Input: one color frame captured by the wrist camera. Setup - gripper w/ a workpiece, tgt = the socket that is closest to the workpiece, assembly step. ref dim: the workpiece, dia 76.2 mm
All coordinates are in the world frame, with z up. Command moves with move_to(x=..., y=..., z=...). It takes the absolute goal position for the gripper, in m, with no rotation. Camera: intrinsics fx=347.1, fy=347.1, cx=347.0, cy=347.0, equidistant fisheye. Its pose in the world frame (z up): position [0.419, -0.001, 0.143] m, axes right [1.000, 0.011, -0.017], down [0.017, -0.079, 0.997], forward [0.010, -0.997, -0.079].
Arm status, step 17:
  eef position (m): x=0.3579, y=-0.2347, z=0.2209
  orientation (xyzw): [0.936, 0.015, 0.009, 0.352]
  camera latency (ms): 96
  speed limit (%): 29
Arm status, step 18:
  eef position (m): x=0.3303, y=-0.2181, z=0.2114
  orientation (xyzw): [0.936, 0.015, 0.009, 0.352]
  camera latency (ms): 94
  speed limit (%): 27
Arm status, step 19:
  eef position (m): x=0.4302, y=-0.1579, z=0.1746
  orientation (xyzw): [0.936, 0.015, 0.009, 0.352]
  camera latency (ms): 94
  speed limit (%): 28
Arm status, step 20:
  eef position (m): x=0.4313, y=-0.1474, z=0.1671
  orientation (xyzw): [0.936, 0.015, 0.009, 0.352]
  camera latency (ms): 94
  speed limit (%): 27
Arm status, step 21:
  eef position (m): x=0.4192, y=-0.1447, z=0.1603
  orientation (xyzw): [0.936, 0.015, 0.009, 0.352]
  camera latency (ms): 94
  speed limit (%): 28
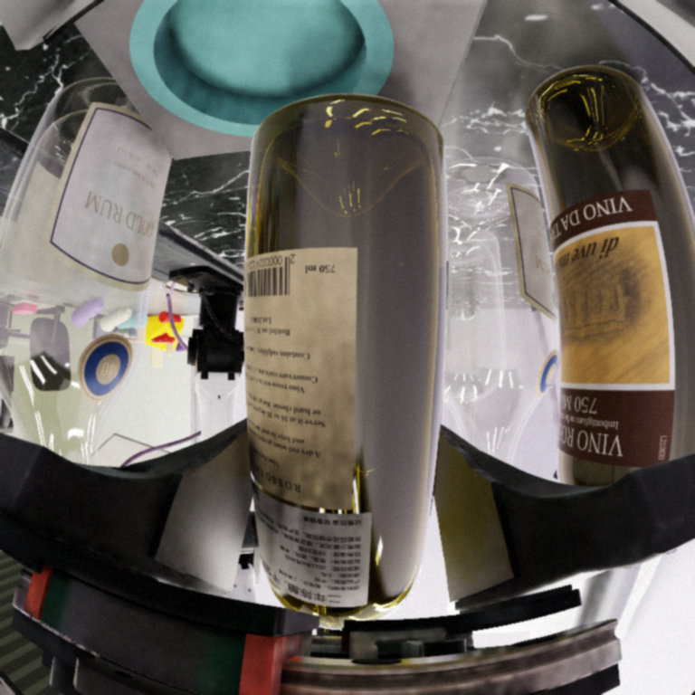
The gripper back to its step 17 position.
move_to(x=0.3579, y=-0.2347, z=0.2209)
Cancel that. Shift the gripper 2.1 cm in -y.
move_to(x=0.4192, y=-0.1657, z=0.1603)
